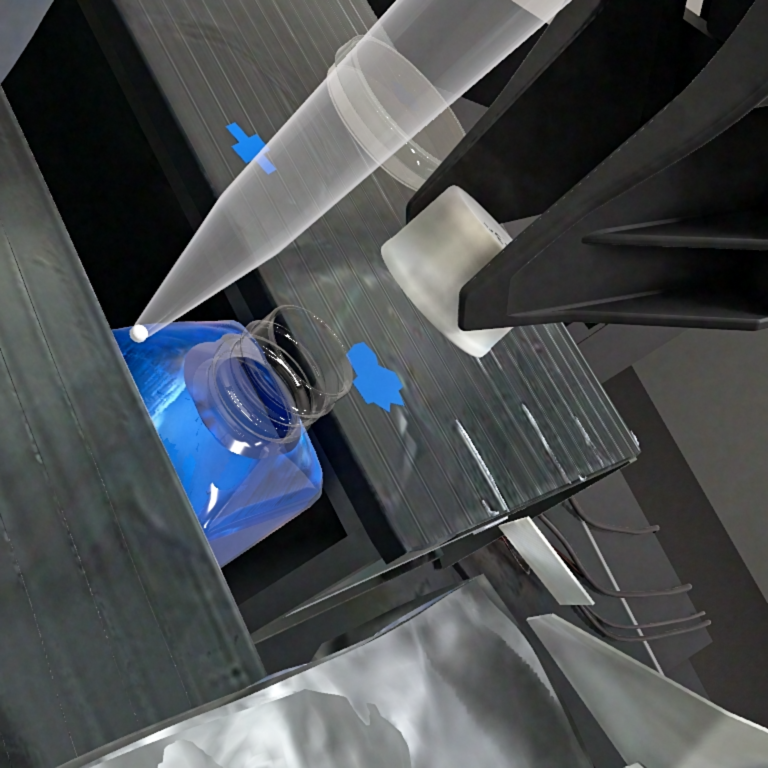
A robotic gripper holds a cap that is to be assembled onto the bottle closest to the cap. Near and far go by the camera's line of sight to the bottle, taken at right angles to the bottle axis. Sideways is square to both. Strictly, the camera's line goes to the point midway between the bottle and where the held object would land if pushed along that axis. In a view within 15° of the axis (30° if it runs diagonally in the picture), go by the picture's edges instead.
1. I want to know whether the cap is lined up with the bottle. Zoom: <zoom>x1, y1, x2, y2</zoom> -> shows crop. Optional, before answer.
<zoom>230, 100, 660, 530</zoom>
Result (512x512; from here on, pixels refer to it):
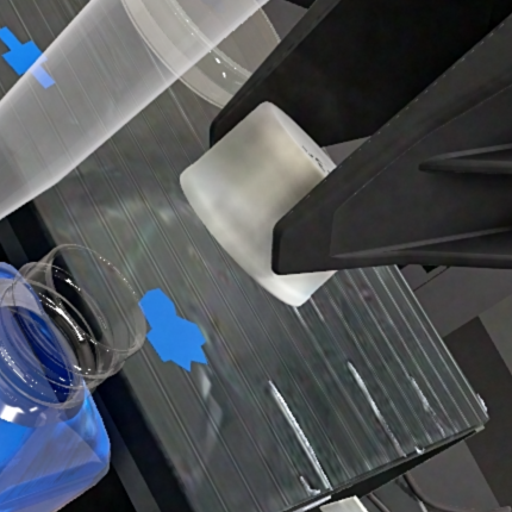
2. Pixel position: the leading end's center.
[241, 239]
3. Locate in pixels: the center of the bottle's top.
[99, 297]
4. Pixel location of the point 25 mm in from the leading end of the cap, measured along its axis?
[323, 165]
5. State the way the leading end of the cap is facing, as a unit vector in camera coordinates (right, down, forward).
[-0.71, 0.64, 0.30]
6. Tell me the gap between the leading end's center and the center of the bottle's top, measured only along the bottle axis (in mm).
44.8 mm
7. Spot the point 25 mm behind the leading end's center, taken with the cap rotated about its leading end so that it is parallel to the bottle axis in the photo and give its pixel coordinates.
[323, 175]
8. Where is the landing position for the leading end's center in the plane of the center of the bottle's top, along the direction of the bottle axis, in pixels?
[113, 340]
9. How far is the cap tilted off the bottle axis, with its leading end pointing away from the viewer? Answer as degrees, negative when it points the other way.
-14
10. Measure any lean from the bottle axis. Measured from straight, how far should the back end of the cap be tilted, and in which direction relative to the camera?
14°, toward the camera
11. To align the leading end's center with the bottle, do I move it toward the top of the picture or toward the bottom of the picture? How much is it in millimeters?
Up, 10.6 mm
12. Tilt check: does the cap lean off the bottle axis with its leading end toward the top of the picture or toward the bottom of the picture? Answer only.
Down
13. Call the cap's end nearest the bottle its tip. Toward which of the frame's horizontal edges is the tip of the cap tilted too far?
Toward the bottom edge
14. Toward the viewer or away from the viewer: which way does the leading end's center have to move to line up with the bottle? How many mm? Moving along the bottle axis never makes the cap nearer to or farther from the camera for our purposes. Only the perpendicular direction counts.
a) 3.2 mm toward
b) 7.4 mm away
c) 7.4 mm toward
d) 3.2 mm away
b
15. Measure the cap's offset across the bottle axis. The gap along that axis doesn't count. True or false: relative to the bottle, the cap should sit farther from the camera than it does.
True
